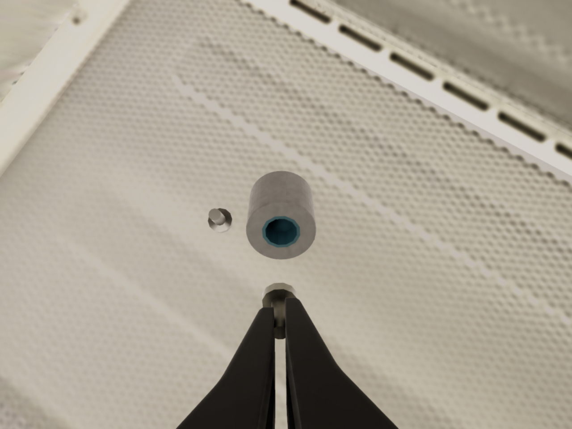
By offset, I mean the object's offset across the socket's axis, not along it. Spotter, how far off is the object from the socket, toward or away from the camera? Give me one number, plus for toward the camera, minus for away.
+2.4 mm
